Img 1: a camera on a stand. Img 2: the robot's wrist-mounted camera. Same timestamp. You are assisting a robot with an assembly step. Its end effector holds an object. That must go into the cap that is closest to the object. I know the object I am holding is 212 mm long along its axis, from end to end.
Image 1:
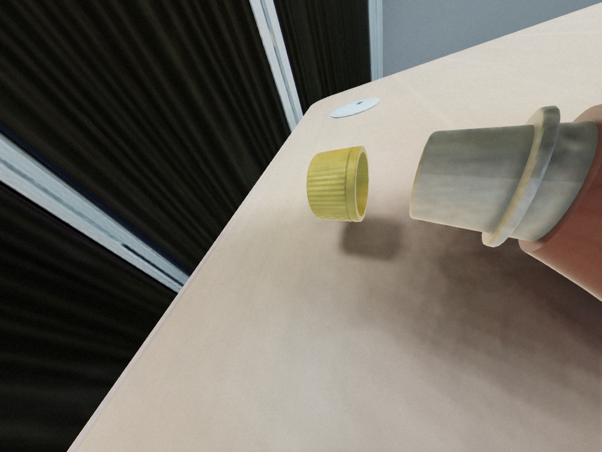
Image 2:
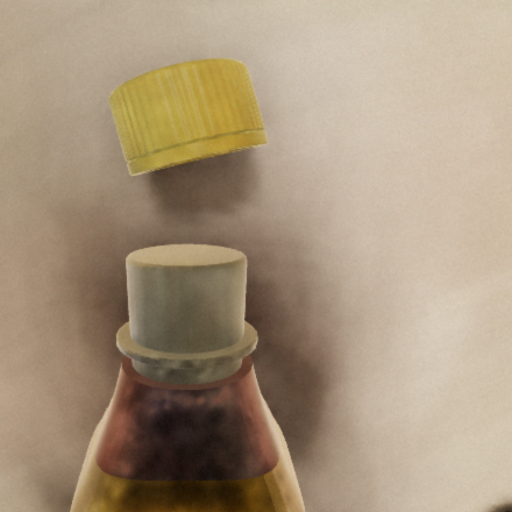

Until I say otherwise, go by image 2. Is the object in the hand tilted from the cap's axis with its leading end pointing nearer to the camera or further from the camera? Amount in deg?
Nearer, 1 degree
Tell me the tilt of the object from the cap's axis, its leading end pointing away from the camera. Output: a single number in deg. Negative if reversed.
-1
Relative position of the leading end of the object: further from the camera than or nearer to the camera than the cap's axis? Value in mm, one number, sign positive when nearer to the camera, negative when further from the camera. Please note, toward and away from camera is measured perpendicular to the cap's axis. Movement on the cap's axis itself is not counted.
6.8
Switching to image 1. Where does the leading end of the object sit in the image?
[421, 177]
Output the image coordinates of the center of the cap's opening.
[363, 185]
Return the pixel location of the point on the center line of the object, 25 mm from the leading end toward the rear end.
[552, 186]
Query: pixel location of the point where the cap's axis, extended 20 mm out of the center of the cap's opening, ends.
[420, 182]
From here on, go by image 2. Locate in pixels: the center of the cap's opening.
[199, 158]
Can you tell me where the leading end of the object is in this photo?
[186, 253]
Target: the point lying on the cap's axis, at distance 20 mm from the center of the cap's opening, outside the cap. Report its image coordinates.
[221, 242]
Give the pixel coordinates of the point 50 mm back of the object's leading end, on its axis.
[187, 446]
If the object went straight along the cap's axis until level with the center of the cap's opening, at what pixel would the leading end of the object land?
[161, 166]
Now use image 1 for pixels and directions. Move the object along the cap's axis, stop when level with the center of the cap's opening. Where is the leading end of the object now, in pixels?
[357, 181]
